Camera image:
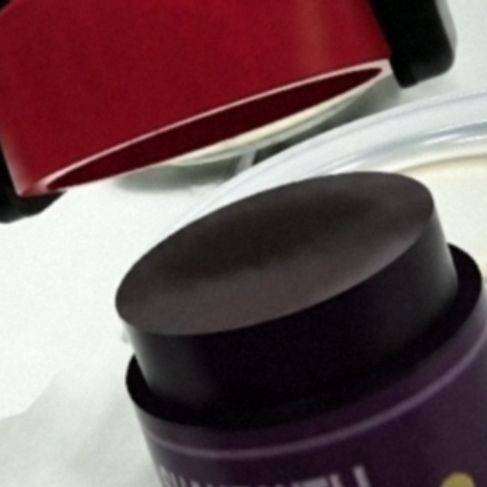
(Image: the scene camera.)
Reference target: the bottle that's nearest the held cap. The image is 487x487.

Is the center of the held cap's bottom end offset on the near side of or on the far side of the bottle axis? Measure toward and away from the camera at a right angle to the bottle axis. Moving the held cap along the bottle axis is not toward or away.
near side

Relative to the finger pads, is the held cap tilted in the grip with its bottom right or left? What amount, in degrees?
0.6 degrees right

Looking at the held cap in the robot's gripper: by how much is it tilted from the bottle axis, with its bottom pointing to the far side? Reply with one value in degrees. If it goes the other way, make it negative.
-21.3

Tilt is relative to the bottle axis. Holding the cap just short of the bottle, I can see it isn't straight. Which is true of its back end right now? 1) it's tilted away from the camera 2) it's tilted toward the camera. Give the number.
1

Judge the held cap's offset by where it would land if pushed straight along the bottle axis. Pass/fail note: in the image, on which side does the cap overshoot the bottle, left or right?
Left

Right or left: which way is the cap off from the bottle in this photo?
It's off to the left.

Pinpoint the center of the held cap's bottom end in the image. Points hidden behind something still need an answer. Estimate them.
(210, 131)

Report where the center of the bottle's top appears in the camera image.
(267, 247)

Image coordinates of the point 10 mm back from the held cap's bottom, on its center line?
(184, 54)

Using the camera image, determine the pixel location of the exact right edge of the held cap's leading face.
(411, 61)

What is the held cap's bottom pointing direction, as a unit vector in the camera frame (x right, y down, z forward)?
[0.32, 0.95, 0.00]

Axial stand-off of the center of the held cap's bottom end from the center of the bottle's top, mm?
18 mm

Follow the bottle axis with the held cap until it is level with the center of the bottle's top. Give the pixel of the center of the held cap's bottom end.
(257, 259)
